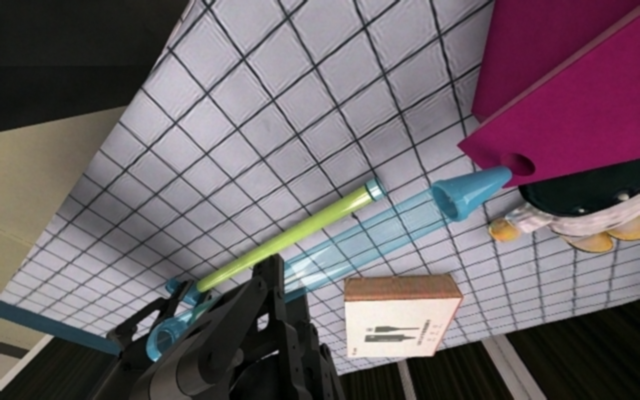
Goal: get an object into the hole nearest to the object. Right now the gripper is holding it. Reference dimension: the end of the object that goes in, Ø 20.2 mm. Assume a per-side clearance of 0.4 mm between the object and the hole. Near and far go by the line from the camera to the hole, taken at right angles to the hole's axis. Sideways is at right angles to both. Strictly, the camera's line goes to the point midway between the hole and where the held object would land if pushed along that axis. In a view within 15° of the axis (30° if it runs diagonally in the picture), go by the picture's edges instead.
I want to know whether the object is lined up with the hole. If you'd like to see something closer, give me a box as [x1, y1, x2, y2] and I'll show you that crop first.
[420, 130, 570, 280]
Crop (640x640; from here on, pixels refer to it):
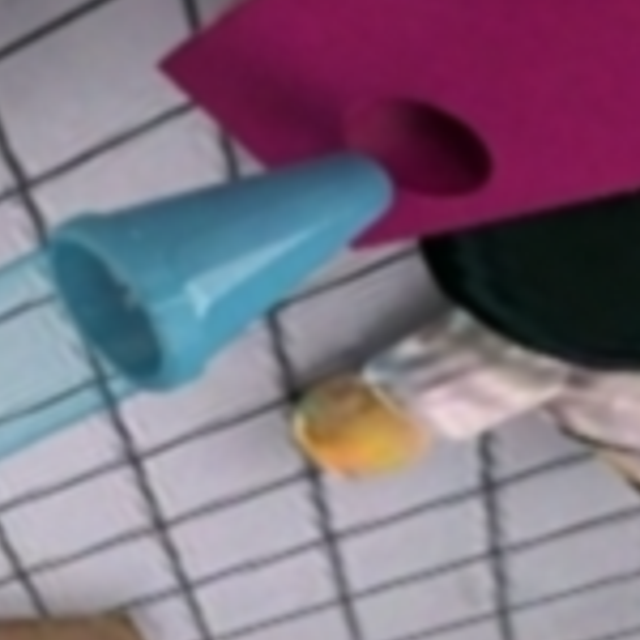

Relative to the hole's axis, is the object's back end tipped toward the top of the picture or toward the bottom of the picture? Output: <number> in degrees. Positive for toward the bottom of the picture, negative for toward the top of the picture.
-14

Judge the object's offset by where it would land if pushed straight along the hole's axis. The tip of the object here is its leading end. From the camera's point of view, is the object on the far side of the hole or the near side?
The far side
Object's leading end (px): (364, 179)
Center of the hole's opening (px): (413, 148)
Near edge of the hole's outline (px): (452, 114)
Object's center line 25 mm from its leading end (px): (221, 251)
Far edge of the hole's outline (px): (378, 177)
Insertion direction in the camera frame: [0.76, -0.65, -0.02]
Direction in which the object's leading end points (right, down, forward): [0.88, -0.47, -0.11]
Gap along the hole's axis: 6 mm
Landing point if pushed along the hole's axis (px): (394, 154)
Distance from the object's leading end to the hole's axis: 4 mm
